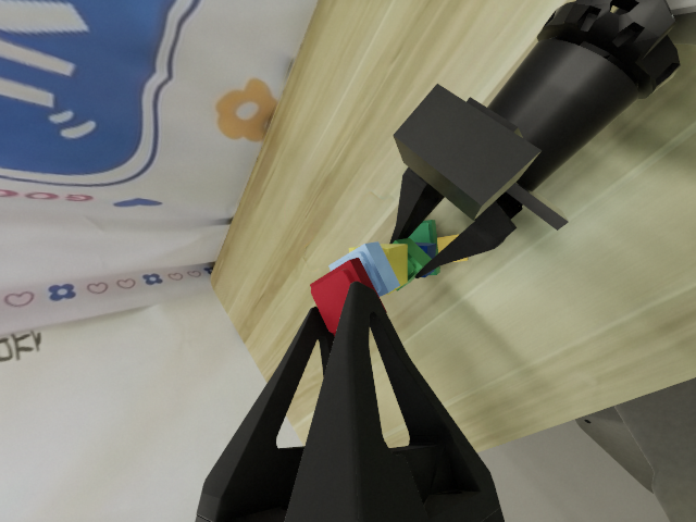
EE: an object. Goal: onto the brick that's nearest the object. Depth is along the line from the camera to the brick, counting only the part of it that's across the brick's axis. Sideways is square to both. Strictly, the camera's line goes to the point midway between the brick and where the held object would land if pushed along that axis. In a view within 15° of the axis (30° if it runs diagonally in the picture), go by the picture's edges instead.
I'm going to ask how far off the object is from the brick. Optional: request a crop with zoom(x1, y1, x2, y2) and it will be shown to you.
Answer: zoom(310, 240, 440, 370)
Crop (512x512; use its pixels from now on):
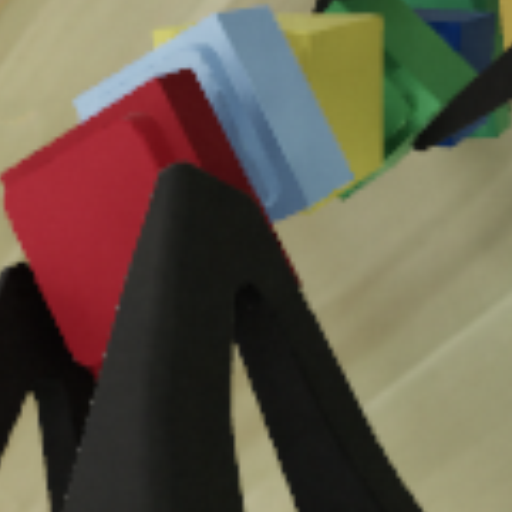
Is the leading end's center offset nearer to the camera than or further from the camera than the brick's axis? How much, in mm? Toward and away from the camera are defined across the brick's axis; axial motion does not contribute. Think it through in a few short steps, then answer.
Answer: Leading end at (161, 217), brick at (165, 156)
Gap along the axis ≈ 10.3 mm
Pushed straight on, it lands at (199, 199)
Its miss has a component of 14.3 px nearer to the camera
Scale that way ≈ 5.45 px/mm
Offset = 14.3 / 5.45 = 2.6 mm
Final answer: nearer, 2.6 mm
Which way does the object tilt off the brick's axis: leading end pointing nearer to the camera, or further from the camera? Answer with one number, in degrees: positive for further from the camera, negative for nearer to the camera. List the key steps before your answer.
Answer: Leading end at (161, 217)
10 mm back along its center line: (121, 238)
If it were straight, that would be at (120, 237)
The difference has a component of 0.4 px nearer to the camera
At about 5.91 px/mm, that's 0.4 / 5.91 = 0.1 mm
Its rear end leans asin(0.1 / 10) = 1° that way, so its leading end points further from the camera
Final answer: 1
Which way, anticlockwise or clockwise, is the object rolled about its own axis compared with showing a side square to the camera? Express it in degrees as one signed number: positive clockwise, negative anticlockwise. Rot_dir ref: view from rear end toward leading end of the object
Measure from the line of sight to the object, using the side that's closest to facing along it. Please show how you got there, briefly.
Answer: Across its leading end, its midline runs from (111, 115) to (213, 322)
Square to the camera, that would run from (111, 116) to (213, 322)
So it's rolled about 0°
Final answer: 0
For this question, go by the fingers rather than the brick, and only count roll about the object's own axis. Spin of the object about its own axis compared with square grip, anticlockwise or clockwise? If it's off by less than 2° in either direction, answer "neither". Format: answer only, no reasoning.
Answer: neither
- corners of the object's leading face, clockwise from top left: (40, 160), (194, 64), (306, 285), (132, 355)
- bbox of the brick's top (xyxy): [70, 37, 274, 265]
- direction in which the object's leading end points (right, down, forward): [0.54, -0.14, 0.83]
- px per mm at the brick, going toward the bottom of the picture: 6.6
